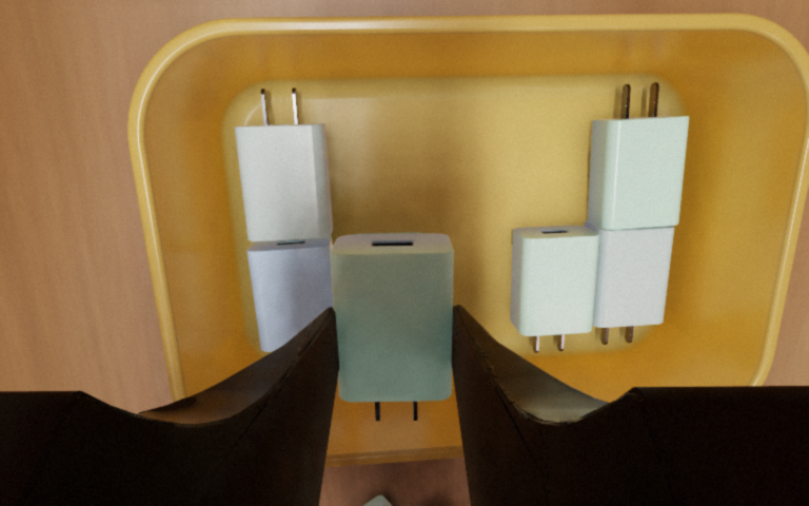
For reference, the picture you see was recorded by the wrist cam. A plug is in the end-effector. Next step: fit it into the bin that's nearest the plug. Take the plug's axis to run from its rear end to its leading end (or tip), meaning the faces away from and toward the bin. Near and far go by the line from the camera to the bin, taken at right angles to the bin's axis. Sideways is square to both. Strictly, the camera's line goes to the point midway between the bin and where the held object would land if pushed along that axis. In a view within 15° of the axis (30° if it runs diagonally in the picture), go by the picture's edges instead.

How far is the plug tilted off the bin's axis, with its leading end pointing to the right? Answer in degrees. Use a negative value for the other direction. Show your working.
Leading end at (394, 301)
20 mm back along its center line: (393, 327)
If it were straight, that would be at (398, 326)
The difference has a component of 5.1 px to the left
At about 3.32 px/mm, that's 5.1 / 3.32 = 1.5 mm
Its rear end leans asin(1.5 / 20) = 4° that way, so its leading end points to the right
So: 4
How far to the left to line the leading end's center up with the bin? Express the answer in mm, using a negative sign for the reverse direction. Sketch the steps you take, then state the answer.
Leading end at (394, 301), bin at (489, 263)
Gap along the axis ≈ 10.9 mm
Pushed straight in, it lands at (392, 290)
Its miss has a component of 98.5 px to the left
Scale that way ≈ 2.78 px/mm
Offset = 98.5 / 2.78 = 35.4 mm
So: -35.4
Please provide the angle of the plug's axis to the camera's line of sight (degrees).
22°
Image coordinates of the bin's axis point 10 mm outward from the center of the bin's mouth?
(496, 272)
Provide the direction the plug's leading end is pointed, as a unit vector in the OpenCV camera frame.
[0.00, -0.28, 0.96]
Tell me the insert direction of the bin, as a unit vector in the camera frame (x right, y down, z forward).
[-0.08, -0.27, 0.96]
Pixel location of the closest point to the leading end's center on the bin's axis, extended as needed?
(497, 273)
